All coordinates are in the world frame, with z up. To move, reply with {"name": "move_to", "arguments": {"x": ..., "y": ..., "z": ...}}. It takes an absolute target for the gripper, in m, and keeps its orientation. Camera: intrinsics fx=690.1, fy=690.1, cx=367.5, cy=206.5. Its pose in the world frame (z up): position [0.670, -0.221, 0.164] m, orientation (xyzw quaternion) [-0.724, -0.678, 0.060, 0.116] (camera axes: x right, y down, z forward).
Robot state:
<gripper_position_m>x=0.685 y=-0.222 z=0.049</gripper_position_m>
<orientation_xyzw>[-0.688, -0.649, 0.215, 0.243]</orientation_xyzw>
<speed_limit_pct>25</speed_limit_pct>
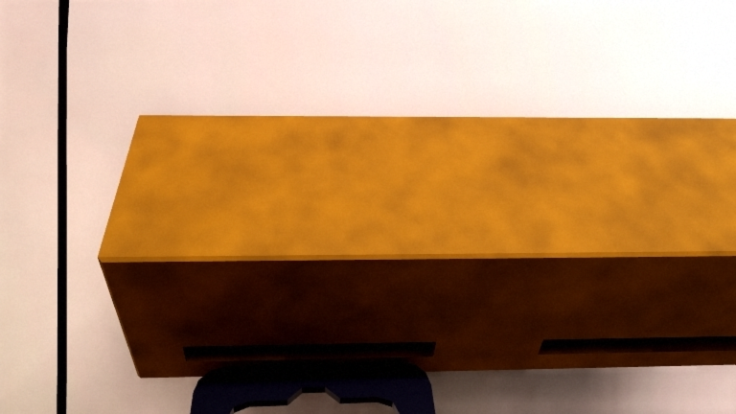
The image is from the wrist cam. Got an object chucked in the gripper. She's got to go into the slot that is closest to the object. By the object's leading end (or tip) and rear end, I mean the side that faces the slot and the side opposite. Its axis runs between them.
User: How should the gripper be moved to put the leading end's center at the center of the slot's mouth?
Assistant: {"name": "move_to", "arguments": {"x": 0.682, "y": -0.222, "z": 0.052}}
